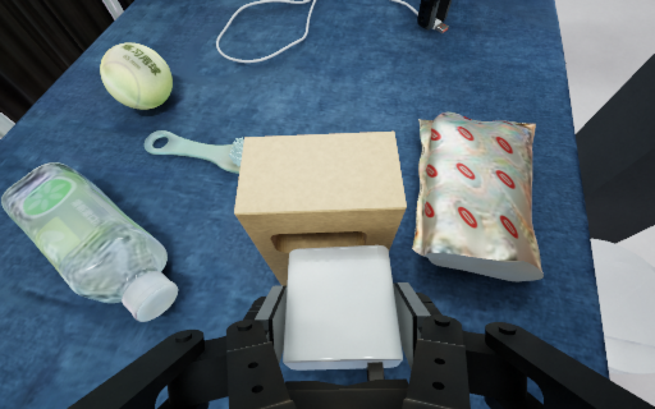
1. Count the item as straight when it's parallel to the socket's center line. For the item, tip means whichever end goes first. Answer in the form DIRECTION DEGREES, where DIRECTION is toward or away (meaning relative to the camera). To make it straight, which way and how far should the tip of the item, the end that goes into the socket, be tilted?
toward 6
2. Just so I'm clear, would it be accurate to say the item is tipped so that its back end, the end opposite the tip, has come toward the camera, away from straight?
Yes
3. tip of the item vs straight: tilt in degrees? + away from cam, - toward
+6°
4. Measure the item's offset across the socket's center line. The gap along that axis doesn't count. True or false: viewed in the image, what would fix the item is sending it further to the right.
False
